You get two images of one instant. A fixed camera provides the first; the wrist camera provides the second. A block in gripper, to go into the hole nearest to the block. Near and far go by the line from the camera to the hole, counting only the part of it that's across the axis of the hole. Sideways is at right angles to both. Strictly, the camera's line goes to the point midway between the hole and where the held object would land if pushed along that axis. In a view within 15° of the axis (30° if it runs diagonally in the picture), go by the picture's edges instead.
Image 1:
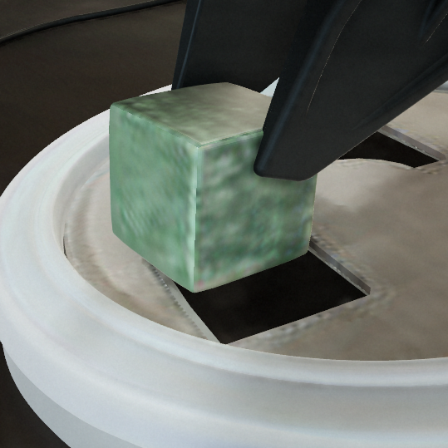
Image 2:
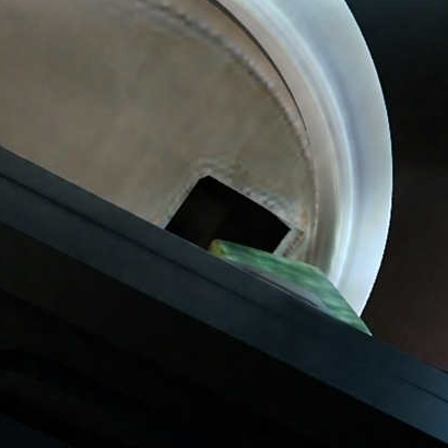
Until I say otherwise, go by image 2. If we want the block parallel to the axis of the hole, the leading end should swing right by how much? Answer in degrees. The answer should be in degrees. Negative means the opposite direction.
-3

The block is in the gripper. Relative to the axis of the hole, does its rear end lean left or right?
Left

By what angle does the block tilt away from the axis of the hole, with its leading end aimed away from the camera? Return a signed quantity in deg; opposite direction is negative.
8

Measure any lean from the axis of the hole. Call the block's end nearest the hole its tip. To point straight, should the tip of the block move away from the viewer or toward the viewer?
toward

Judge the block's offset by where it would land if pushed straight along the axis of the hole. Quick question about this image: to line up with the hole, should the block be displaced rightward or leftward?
It should be displaced leftward.

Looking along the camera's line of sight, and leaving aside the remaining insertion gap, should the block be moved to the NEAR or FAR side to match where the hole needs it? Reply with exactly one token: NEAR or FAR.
NEAR

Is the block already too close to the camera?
No

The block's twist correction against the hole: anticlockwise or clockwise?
The twist correction is clockwise.

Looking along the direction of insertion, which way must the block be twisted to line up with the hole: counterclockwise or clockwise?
clockwise
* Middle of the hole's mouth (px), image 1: (253, 275)
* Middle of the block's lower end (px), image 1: (207, 245)
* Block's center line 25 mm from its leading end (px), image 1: (212, 129)
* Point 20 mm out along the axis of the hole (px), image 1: (244, 190)
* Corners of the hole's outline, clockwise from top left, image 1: (146, 261), (282, 217), (377, 292), (215, 351)
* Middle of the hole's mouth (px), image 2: (214, 263)
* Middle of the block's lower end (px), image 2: (243, 304)
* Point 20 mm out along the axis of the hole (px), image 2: (245, 313)
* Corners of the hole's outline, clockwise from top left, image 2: (203, 171), (307, 230), (223, 340), (113, 298)
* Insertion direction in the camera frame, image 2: [-0.36, -0.43, 0.83]
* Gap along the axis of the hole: 8.5 mm
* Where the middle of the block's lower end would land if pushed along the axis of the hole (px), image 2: (231, 284)
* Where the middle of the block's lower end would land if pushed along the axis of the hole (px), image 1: (212, 280)

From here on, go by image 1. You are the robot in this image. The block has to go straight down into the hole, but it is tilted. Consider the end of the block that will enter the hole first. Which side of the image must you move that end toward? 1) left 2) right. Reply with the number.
2

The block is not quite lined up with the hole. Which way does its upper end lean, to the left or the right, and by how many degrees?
To the right, 8°
